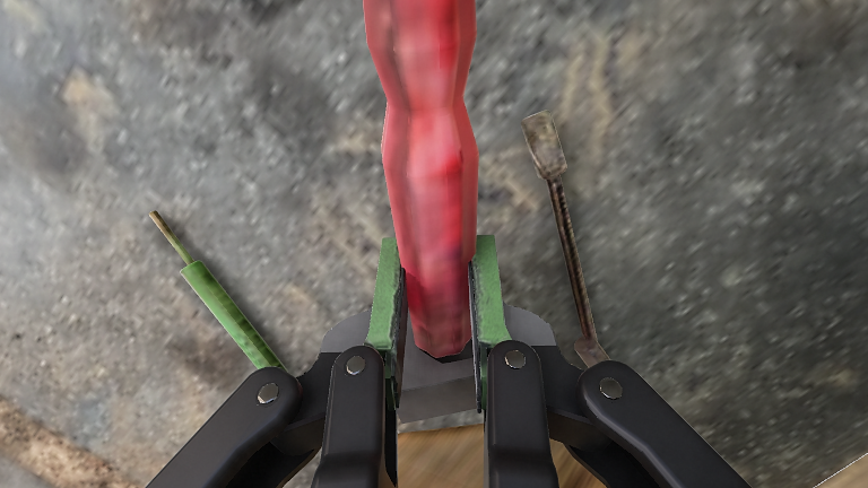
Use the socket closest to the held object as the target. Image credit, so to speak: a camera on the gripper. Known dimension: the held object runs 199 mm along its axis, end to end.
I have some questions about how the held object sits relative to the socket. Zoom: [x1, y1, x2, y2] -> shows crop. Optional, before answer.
[360, 130, 640, 410]
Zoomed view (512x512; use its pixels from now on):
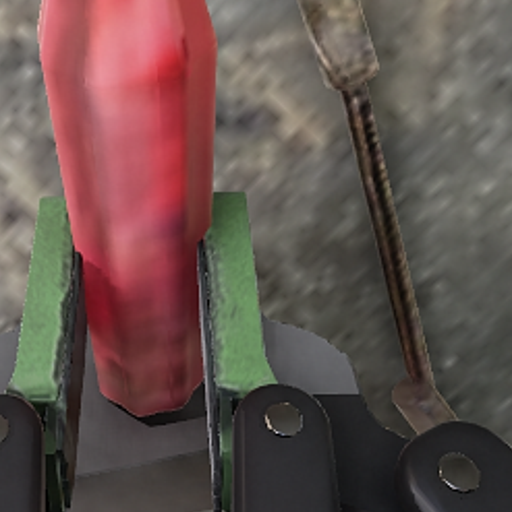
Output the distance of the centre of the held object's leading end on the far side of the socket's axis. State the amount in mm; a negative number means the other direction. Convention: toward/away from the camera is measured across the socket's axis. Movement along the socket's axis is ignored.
-2.9
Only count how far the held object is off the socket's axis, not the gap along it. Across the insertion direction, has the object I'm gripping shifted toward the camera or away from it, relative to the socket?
It has shifted toward the camera.
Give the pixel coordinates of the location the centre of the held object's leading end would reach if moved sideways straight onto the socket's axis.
[163, 358]
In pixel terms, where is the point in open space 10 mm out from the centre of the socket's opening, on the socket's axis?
[162, 337]
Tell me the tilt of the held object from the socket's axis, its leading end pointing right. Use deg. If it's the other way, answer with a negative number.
-0.8
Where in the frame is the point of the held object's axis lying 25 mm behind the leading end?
[144, 298]
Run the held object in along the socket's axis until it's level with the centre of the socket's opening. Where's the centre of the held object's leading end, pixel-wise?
[151, 376]
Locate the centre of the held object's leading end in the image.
[151, 371]
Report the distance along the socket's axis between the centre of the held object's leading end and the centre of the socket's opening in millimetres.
2.0 mm
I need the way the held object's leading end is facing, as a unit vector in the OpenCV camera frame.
[0.07, 0.72, 0.69]
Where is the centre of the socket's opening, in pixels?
[164, 362]
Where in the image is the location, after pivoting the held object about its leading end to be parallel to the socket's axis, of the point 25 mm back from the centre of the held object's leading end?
[143, 303]
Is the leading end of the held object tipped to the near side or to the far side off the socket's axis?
Near side
